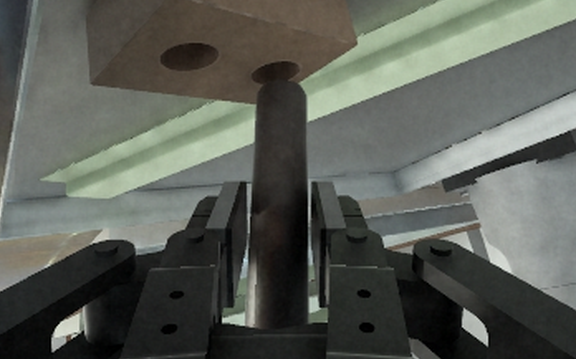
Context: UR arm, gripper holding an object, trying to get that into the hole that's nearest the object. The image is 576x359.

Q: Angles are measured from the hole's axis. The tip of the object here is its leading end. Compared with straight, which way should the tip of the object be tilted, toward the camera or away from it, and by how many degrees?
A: Toward the camera, 4°
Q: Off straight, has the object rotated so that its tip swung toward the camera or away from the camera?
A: Away from the camera
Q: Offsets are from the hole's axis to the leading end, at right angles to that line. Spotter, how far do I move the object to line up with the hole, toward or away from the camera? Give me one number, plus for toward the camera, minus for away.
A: -8.9 mm
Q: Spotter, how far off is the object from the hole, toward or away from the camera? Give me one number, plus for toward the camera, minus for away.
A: +8.9 mm
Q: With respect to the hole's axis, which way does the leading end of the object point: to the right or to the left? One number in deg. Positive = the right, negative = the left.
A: 12
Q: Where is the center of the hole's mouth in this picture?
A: (275, 73)
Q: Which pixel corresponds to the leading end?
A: (281, 89)
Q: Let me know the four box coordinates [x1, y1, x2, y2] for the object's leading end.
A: [258, 78, 304, 99]
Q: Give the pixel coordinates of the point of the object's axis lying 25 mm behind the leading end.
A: (280, 156)
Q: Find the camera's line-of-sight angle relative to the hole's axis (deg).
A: 66
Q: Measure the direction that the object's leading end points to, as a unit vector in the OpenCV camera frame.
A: [0.01, -0.92, 0.40]
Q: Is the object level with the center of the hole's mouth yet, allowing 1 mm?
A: no
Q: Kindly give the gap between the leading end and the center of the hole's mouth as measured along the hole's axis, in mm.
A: 10.7
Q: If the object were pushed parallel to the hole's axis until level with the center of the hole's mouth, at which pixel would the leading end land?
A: (276, 62)
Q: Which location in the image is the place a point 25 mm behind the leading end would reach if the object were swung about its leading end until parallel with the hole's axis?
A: (296, 156)
